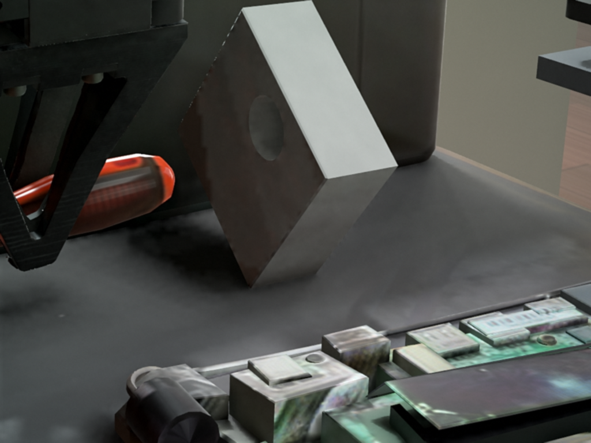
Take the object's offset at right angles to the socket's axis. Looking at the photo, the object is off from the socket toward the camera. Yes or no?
No
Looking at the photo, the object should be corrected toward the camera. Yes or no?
Yes
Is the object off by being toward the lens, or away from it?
Away from the lens, 3.1 mm.
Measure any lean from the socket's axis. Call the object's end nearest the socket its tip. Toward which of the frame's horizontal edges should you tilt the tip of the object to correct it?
Toward the bottom edge
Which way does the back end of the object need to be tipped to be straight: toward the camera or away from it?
The back end needs to be tipped toward the camera.
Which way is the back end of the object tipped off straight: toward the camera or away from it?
The back end is tipped away from the camera.
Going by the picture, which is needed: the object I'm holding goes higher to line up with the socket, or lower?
higher
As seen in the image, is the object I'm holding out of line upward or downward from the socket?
downward
